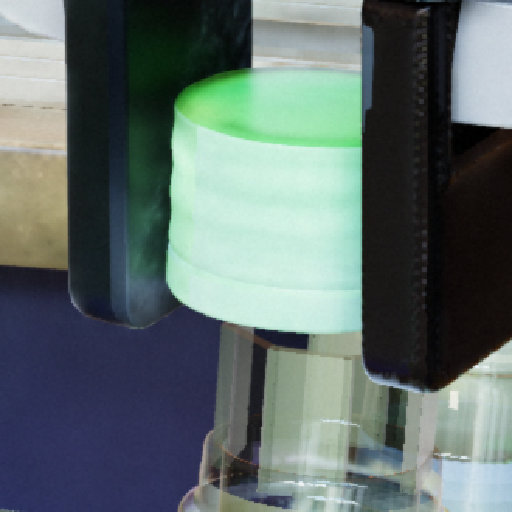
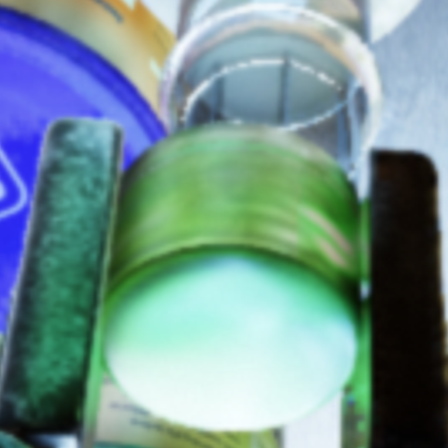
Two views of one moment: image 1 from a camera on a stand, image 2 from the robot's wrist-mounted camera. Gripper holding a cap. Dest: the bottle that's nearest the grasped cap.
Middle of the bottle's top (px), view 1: (333, 328)
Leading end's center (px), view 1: (306, 287)
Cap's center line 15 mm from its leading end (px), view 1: (313, 131)
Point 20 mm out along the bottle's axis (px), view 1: (350, 116)
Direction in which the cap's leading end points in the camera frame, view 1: [-0.06, 0.95, 0.32]
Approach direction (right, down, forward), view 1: [-0.09, 0.96, 0.26]
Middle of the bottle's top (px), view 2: (266, 199)
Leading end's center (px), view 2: (236, 217)
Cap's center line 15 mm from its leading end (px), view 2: (229, 324)
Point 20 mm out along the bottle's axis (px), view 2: (261, 329)
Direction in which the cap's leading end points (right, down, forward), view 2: [-0.01, -0.60, 0.80]
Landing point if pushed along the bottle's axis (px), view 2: (238, 198)
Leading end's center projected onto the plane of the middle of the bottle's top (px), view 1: (304, 322)
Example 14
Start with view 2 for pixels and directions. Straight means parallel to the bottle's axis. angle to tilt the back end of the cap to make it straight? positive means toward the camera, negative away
+4°
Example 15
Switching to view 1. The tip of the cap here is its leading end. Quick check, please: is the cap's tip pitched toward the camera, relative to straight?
No
